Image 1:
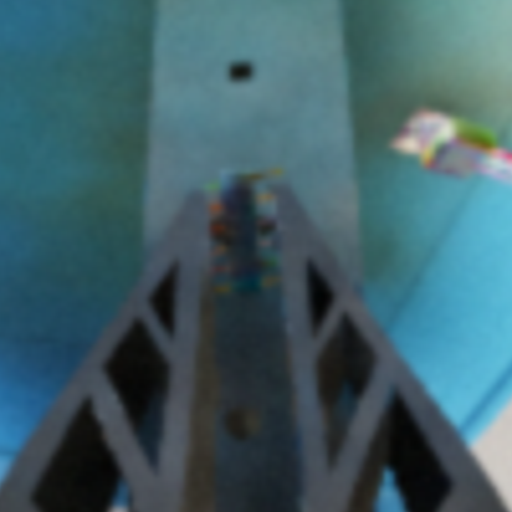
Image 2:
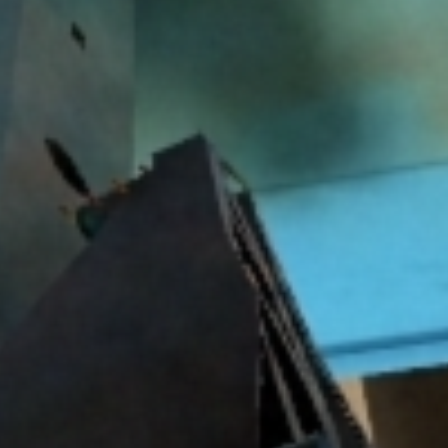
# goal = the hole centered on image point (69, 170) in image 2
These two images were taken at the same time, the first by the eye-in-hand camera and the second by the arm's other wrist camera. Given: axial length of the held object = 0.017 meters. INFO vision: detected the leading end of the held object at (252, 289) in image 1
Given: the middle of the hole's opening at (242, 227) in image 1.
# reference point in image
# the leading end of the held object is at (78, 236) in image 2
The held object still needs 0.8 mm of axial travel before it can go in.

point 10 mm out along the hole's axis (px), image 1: (231, 172)
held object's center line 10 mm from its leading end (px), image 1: (247, 225)
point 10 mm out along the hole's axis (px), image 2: (150, 132)
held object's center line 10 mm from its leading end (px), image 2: (166, 192)
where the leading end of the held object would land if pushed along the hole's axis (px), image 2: (71, 239)
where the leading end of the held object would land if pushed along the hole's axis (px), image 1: (252, 293)
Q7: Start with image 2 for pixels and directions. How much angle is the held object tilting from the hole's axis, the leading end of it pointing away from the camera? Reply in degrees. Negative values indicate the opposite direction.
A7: -8.4
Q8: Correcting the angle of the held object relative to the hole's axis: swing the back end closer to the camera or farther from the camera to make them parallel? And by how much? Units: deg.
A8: 8.4 degrees closer
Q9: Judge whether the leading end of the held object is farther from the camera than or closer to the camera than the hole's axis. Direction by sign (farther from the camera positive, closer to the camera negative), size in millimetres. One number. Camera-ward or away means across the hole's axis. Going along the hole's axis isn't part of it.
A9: -7
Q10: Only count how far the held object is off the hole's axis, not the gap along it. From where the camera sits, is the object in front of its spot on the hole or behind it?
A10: in front
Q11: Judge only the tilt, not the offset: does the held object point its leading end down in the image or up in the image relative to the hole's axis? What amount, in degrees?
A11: 1.7 degrees down
